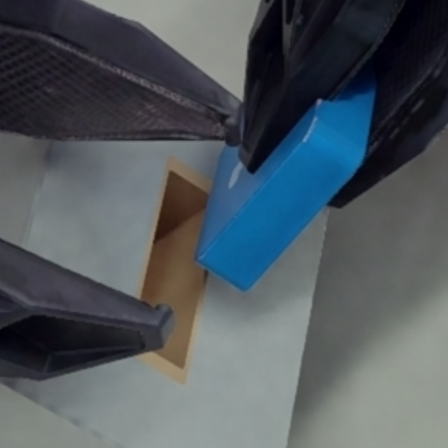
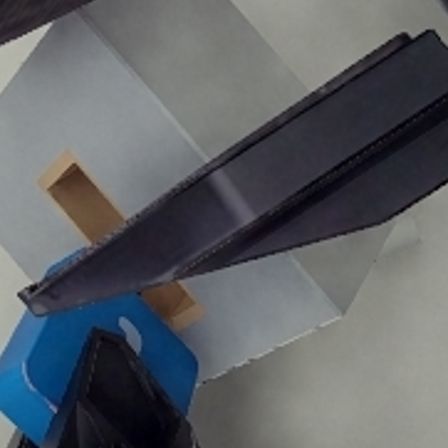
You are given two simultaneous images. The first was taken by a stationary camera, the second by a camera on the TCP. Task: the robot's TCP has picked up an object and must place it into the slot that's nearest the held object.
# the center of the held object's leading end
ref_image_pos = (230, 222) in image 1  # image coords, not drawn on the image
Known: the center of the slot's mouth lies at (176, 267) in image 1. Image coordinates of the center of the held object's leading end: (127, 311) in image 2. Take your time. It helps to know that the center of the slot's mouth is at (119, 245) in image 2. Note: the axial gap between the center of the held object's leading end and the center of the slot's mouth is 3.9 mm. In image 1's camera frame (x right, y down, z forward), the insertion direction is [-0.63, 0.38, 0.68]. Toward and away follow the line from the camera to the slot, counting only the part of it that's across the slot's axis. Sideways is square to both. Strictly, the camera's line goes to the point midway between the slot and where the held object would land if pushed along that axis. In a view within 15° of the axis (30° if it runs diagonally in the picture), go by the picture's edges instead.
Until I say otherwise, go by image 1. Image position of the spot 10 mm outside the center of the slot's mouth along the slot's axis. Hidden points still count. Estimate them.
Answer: (216, 242)
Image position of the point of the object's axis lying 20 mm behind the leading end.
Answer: (303, 138)
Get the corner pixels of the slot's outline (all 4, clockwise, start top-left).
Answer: (169, 169), (219, 200), (183, 370), (131, 339)
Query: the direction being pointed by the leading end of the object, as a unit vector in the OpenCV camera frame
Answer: [-0.57, 0.61, 0.55]
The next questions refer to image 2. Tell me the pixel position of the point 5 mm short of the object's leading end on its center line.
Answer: (120, 330)
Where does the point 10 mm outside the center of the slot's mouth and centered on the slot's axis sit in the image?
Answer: (89, 272)
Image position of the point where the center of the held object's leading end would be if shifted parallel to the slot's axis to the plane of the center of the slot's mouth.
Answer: (138, 300)
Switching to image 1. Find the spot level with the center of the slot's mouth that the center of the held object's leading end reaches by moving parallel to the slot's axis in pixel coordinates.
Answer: (214, 232)
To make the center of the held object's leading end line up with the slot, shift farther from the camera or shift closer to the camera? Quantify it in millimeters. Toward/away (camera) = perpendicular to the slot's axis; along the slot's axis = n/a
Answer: 11.5 mm closer
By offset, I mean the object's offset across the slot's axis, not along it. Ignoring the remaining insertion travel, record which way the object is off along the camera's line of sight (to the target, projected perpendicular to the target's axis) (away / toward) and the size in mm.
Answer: Away, 11.5 mm
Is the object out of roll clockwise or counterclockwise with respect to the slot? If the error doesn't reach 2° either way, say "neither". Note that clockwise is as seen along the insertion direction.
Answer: clockwise
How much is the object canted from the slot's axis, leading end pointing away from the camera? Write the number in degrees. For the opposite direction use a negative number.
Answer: -9
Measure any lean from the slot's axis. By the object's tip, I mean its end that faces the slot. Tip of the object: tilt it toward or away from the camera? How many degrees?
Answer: Away, 9°
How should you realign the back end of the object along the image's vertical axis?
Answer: Tilt it down
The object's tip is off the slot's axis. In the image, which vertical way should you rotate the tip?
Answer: Up
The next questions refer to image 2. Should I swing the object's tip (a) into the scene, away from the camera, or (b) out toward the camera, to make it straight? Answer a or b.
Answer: b
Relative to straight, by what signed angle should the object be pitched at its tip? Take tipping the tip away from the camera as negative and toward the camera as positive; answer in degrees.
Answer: +5°
